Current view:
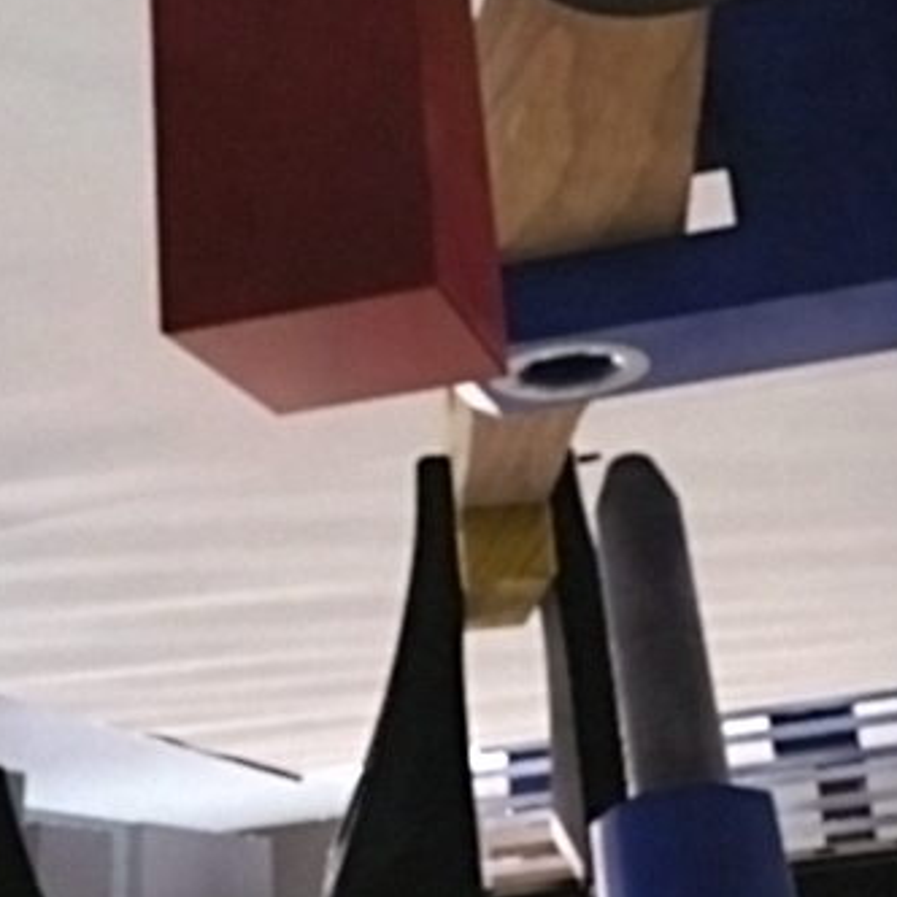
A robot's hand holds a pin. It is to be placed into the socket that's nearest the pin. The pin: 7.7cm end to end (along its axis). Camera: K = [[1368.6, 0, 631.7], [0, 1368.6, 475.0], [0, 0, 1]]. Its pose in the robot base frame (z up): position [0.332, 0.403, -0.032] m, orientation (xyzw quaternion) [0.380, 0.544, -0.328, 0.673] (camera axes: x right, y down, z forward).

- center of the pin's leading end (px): [630, 464]
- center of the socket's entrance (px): [569, 372]
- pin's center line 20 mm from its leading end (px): [660, 656]
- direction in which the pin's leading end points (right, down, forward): [-0.13, -0.81, 0.58]
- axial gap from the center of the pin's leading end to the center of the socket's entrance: 9.9 mm
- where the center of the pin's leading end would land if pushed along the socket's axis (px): [616, 363]
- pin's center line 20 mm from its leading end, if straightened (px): [660, 681]
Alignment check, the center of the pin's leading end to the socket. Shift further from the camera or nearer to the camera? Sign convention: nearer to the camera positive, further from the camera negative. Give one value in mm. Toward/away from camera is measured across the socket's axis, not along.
-0.8
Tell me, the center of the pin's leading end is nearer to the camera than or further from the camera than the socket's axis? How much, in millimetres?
0.8 mm nearer
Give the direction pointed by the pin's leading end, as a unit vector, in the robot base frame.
[-0.43, -0.90, 0.07]
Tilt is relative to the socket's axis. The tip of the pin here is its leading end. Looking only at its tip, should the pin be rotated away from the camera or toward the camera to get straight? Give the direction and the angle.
Toward the camera, 21°
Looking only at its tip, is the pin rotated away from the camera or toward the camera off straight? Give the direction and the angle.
Away from the camera, 21°
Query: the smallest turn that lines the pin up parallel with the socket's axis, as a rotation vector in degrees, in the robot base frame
[2, -3, -21]
